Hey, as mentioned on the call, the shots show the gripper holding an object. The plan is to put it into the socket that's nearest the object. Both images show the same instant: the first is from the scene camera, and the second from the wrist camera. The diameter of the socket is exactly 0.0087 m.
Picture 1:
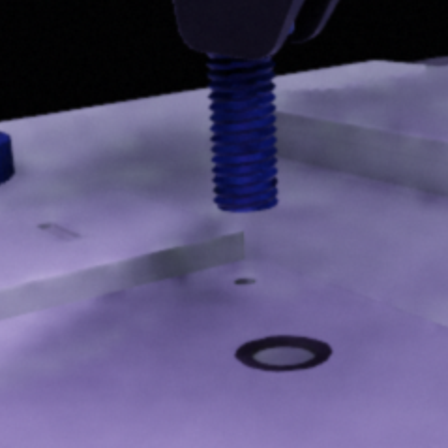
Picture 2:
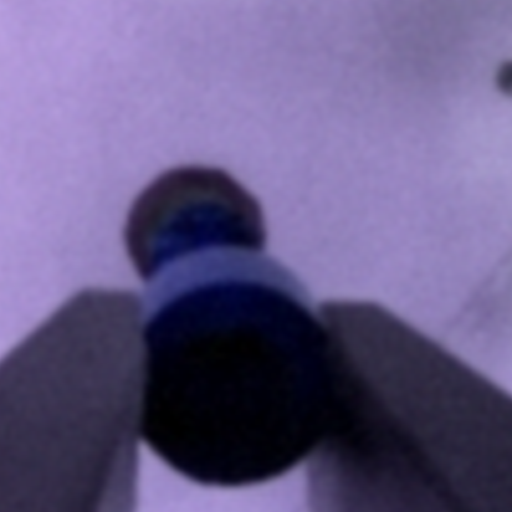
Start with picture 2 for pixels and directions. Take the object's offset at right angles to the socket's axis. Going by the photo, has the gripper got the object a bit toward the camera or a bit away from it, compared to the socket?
A bit toward the camera, 4.7 mm.
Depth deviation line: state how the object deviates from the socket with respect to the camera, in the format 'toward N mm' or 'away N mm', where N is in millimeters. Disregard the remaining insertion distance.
toward 4.7 mm
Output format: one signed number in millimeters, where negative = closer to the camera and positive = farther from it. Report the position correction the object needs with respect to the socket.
4.7
